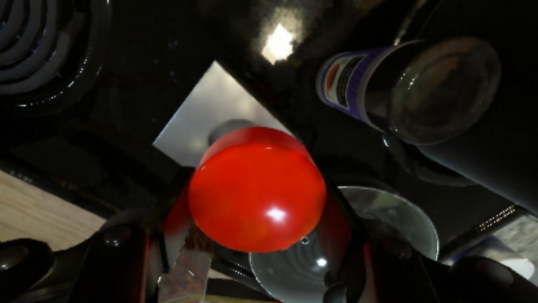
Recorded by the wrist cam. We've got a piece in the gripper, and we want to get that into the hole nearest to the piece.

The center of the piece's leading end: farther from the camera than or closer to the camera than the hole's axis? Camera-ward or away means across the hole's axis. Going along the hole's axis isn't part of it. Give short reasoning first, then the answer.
Leading end at (256, 177), hole at (238, 150)
Gap along the axis ≈ 70.6 mm
Pushed straight in, it lands at (256, 134)
Its miss has a component of 18.5 px closer to the camera
Scale that way ≈ 1.11 px/mm
Offset = 18.5 / 1.11 = 16.7 mm
Final answer: closer
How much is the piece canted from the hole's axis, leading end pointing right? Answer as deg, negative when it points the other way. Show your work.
Leading end at (256, 177)
20 mm back along its center line: (256, 203)
If it were straight, that would be at (256, 203)
The difference has a component of 0.4 px right
At about 2.42 px/mm, that's 0.4 / 2.42 = 0.2 mm
Its tail end leans asin(0.2 / 20) = 1° that way, so its leading end points left
Final answer: -1
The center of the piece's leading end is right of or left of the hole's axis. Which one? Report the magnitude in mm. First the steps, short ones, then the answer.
Leading end at (256, 177), hole at (238, 150)
Gap along the axis ≈ 70.6 mm
Pushed straight in, it lands at (256, 134)
Its miss has a component of 15.7 px right
Scale that way ≈ 1.18 px/mm
Offset = 15.7 / 1.18 = 13.3 mm
Final answer: right, 13.3 mm
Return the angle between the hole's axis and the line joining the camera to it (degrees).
24°
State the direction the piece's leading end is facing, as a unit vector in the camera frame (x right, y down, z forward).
[0.00, -0.43, 0.90]
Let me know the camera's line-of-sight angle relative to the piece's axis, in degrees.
32°
